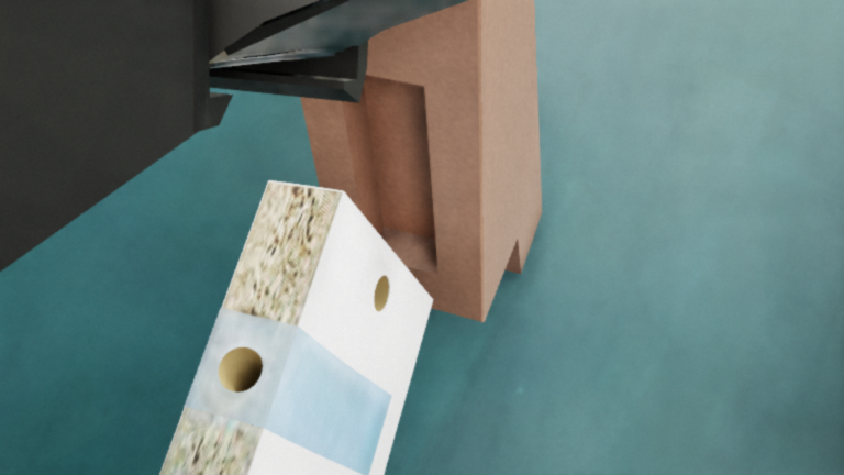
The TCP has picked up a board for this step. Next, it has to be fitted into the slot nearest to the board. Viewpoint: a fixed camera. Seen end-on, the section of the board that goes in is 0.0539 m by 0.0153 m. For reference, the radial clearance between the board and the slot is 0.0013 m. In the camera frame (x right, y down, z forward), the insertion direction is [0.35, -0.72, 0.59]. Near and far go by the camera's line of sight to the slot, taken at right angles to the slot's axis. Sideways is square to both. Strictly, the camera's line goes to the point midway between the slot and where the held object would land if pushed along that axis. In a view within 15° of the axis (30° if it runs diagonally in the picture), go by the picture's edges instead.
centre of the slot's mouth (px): [392, 182]
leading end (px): [360, 246]
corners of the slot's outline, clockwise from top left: [336, 68], [424, 86], [438, 274], [367, 256]
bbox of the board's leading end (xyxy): [268, 180, 433, 298]
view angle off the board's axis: 72°
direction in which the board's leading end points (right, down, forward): [0.27, -0.90, 0.33]
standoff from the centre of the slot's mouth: 17.8 mm
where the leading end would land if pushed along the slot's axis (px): [393, 185]

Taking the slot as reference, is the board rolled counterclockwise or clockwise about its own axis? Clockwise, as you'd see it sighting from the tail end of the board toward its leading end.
counterclockwise

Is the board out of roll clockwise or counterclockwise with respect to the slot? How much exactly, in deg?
counterclockwise, 8°

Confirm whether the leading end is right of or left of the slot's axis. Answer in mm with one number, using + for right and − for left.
+0.5

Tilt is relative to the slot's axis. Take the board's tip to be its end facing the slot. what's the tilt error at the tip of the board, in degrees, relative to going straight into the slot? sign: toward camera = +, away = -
+16°

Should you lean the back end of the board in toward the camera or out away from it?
toward

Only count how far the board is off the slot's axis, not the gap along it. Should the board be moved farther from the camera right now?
No

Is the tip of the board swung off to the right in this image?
No.

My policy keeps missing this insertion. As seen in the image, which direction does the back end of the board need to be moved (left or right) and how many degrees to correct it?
Left, 10 degrees
